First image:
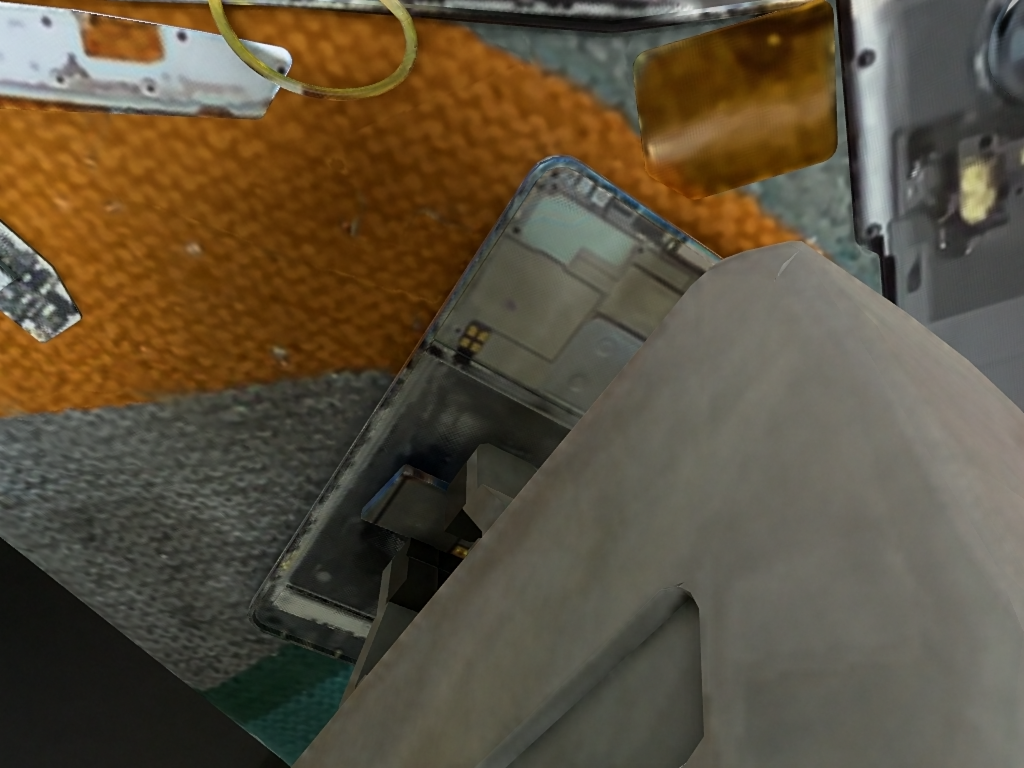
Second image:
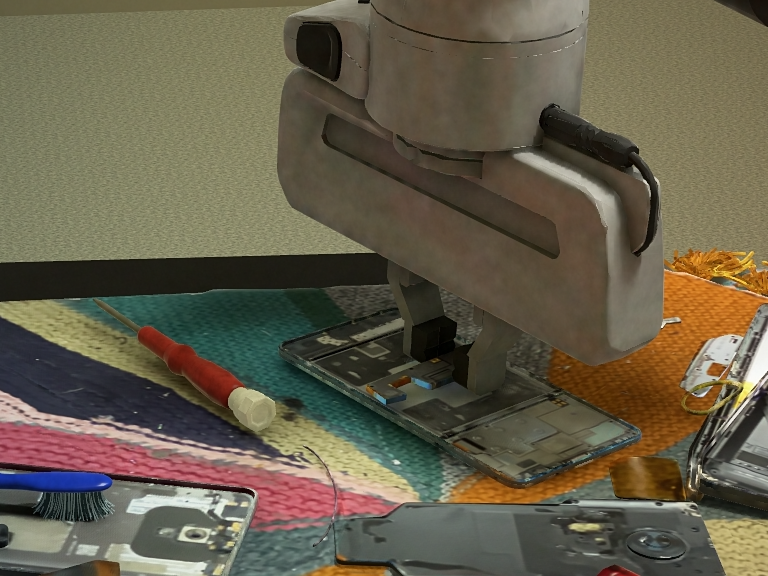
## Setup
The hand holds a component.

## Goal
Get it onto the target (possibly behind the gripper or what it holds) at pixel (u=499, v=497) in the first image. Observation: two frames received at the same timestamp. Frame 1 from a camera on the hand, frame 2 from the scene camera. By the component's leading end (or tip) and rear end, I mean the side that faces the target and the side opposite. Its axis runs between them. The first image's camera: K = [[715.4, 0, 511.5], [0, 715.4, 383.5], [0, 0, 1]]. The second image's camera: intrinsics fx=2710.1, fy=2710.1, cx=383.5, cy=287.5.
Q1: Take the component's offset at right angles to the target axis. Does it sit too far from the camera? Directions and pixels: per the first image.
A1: Yes.
